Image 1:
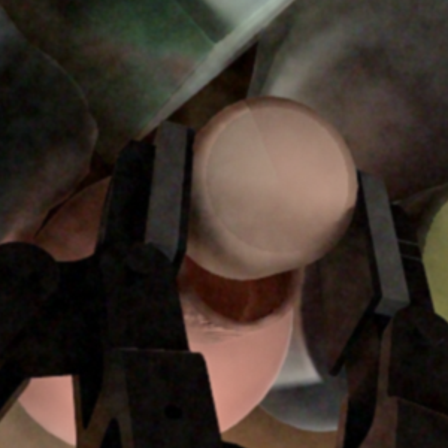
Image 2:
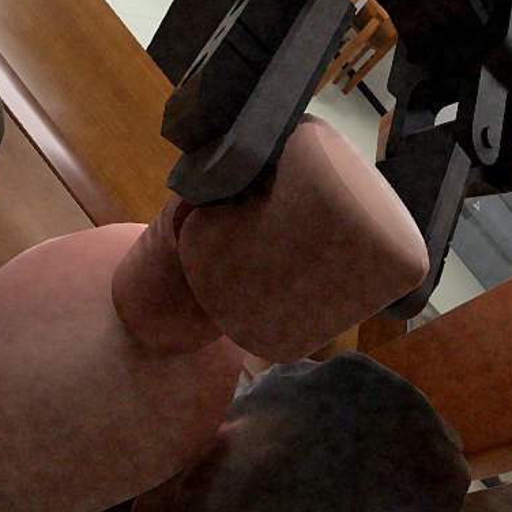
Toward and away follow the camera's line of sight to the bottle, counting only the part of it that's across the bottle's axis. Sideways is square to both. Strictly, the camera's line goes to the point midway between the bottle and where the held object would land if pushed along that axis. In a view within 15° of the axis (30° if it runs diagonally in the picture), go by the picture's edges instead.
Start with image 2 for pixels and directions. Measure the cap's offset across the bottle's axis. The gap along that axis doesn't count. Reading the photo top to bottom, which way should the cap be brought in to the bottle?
Toward the top
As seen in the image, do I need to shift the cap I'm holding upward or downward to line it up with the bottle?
upward
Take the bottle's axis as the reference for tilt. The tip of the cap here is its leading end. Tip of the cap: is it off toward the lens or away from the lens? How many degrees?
Toward the lens, 10°
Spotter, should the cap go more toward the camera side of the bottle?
No
